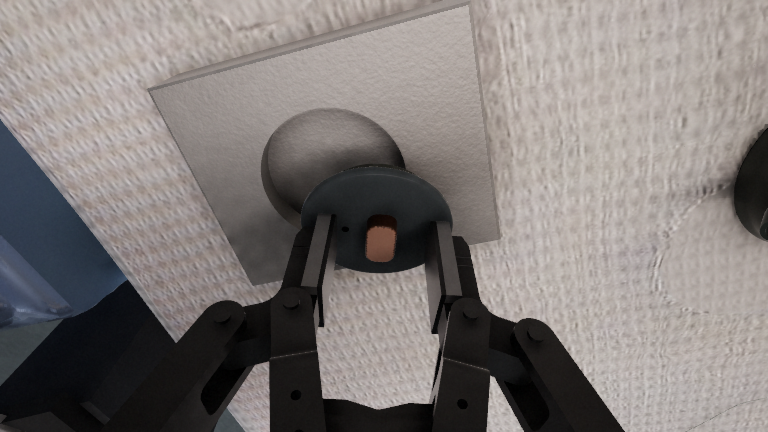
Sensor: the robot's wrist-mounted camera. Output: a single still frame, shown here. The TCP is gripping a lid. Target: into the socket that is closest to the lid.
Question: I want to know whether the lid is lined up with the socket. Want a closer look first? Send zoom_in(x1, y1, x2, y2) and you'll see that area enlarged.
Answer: zoom_in(140, 82, 490, 432)
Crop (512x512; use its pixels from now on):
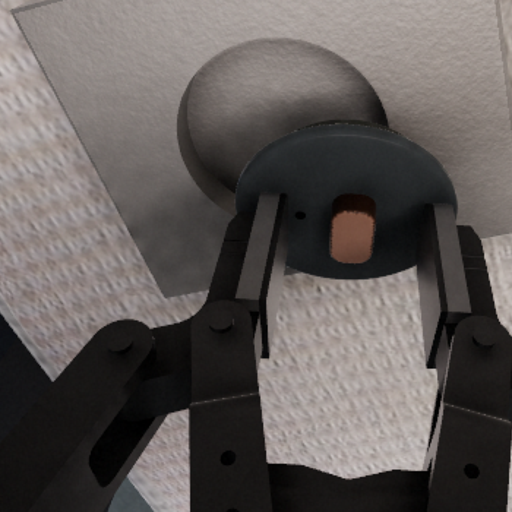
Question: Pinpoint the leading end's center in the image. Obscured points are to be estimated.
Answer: [347, 184]
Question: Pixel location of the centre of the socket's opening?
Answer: [283, 143]
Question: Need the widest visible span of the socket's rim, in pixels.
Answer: 215 px
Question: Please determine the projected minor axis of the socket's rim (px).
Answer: 190 px
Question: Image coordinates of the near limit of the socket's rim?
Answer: [297, 39]
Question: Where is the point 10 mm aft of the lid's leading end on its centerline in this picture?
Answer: [346, 210]
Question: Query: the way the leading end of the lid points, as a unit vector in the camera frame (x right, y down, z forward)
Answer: [0.03, -0.73, 0.68]
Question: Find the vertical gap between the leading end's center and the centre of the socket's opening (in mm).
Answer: 10 mm
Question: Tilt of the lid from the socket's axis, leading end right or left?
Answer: left
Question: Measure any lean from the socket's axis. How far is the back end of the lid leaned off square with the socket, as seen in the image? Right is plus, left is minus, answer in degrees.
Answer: 2°
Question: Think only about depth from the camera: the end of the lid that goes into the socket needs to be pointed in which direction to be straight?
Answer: Away from the camera
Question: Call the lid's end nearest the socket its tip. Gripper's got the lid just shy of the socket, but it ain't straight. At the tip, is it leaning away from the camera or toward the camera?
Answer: Toward
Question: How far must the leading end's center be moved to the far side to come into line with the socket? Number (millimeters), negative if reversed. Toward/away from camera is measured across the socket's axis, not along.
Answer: -4
